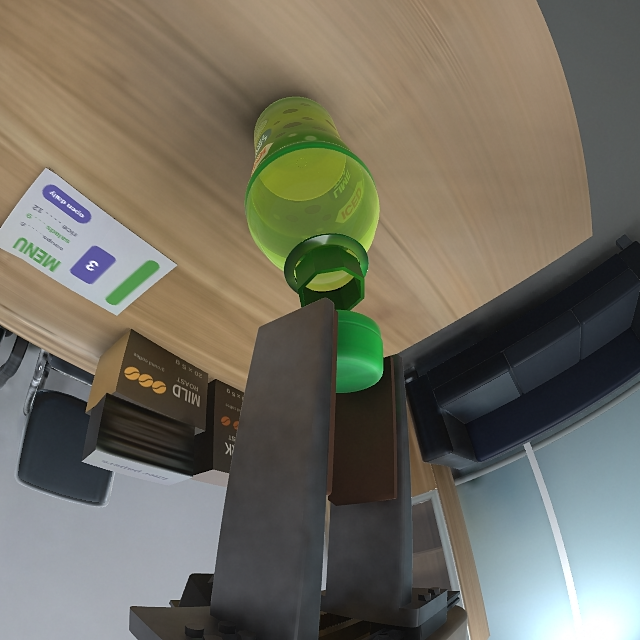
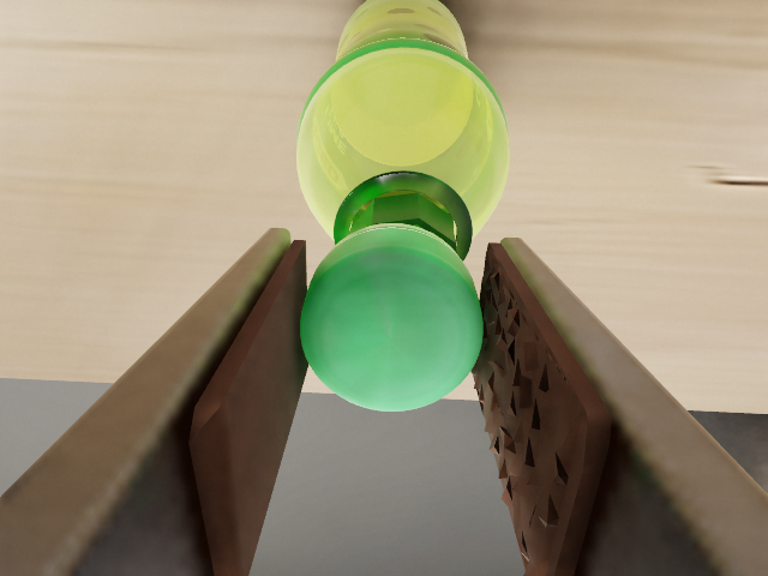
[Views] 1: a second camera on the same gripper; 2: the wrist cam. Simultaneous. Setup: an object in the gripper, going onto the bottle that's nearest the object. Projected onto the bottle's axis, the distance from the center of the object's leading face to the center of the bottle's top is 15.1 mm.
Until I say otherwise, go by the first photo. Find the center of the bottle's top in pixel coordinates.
(332, 293)
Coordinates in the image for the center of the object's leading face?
(336, 334)
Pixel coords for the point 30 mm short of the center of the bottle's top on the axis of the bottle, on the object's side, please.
(348, 365)
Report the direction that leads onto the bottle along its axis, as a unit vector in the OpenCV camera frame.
[-0.13, -0.75, 0.65]
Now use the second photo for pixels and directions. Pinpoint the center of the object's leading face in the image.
(392, 299)
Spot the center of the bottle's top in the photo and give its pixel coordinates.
(403, 268)
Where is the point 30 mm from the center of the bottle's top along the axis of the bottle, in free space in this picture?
(404, 371)
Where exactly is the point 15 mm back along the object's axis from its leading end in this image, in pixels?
(391, 339)
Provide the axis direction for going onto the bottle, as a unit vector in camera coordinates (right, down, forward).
[0.03, -0.59, 0.81]
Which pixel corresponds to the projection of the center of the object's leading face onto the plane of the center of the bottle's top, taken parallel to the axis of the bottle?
(393, 255)
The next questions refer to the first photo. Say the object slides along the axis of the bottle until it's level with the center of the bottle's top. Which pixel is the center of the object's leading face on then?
(329, 302)
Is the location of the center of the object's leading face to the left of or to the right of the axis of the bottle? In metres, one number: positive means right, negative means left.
-0.0017
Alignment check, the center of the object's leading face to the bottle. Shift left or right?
Right
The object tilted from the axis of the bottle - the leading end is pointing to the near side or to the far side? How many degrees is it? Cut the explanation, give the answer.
Near side, 7°
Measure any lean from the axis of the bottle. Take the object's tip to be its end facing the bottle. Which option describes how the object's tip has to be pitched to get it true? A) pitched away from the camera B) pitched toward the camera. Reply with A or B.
A
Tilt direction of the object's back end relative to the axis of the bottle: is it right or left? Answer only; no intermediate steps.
Left
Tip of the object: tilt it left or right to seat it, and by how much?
Left by 11°
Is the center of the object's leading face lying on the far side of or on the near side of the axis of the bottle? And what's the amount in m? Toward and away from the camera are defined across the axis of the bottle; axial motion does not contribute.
Far side, 0.0036 m
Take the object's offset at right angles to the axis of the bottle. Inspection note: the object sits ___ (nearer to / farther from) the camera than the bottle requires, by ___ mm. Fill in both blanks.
Farther from, 3.6 mm
